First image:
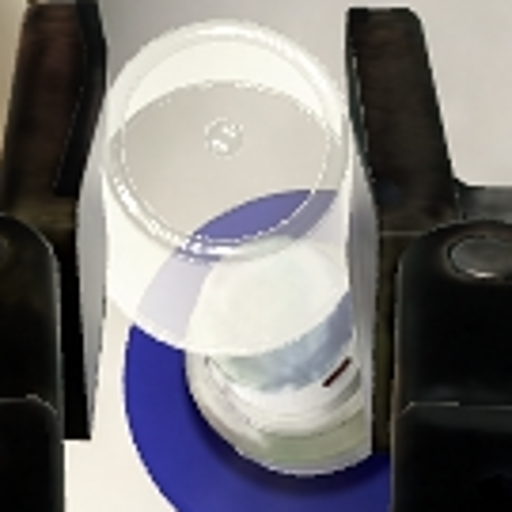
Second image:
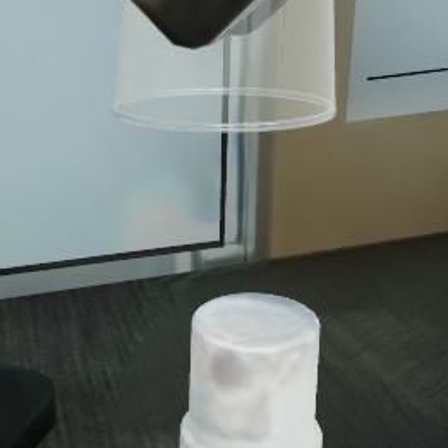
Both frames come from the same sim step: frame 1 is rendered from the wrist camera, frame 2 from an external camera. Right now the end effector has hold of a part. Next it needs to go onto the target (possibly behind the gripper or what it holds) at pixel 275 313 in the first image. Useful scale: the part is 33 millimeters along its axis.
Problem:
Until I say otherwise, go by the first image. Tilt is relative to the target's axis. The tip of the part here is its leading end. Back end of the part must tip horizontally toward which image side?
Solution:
Left
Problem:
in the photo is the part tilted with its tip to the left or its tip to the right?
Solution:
left
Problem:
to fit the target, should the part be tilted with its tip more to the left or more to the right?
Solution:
right
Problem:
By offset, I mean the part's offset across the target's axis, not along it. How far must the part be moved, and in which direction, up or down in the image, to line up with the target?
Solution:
5.1 mm down
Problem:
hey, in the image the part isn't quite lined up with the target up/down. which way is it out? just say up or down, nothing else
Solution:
up
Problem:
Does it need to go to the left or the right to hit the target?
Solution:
right
